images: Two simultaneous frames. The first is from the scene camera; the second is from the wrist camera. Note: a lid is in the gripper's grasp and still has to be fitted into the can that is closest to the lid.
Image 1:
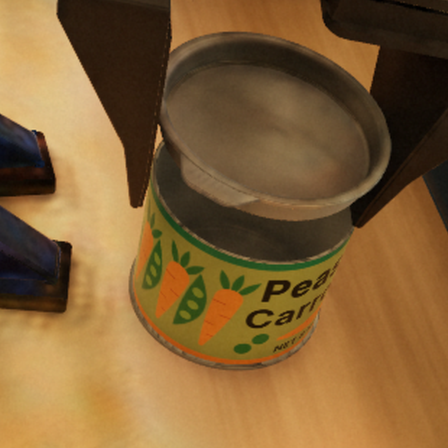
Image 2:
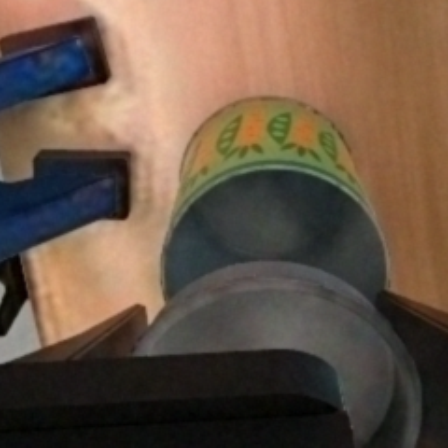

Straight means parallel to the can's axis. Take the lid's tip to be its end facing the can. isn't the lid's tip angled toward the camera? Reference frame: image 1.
no
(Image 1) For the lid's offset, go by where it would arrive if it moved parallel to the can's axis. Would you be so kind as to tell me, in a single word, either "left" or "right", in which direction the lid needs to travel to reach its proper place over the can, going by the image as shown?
right
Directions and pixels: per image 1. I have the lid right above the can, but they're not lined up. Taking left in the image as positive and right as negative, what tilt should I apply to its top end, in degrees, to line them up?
2°
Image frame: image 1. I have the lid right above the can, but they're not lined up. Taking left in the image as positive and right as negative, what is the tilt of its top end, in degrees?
-2°
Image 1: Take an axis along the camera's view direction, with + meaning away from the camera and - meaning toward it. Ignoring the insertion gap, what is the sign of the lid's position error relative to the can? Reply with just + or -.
-
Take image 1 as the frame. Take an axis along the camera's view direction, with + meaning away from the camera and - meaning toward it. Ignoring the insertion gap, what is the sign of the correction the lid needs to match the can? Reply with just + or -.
+
